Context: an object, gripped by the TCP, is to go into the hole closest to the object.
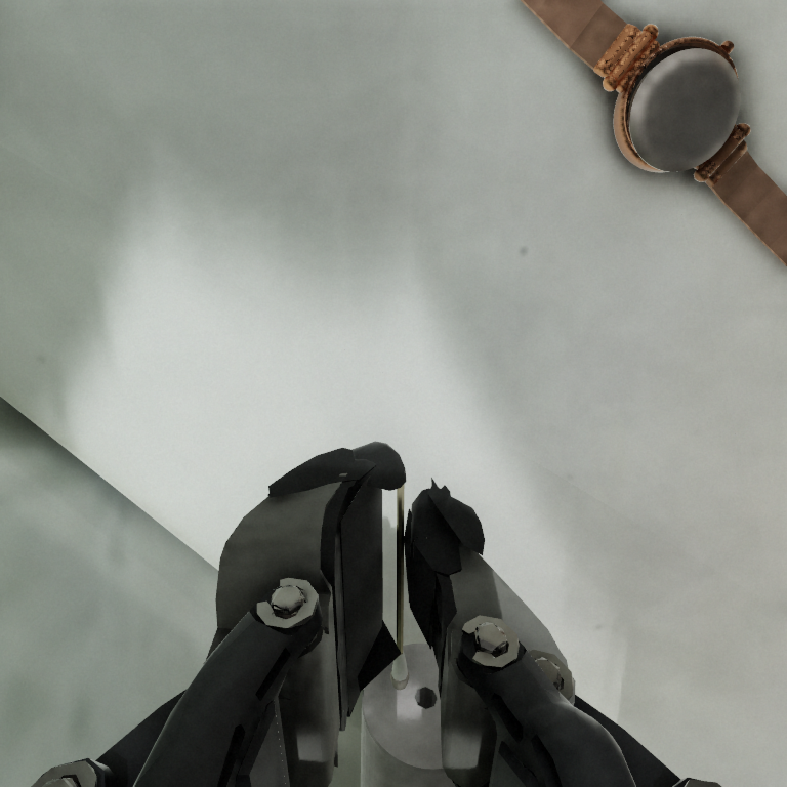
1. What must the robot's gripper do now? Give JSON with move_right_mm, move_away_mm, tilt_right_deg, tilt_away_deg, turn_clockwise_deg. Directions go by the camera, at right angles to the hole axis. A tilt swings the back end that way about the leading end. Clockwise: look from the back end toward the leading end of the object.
{"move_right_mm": 8.2, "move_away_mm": 1.4, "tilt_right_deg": 3, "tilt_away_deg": -5, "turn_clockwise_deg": 0}

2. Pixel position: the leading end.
[399, 687]

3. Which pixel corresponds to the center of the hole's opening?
[425, 697]

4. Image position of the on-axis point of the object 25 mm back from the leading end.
[400, 617]

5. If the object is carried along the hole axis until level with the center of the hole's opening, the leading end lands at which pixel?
[399, 698]

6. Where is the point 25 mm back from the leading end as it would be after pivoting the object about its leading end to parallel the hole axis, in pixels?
[403, 623]
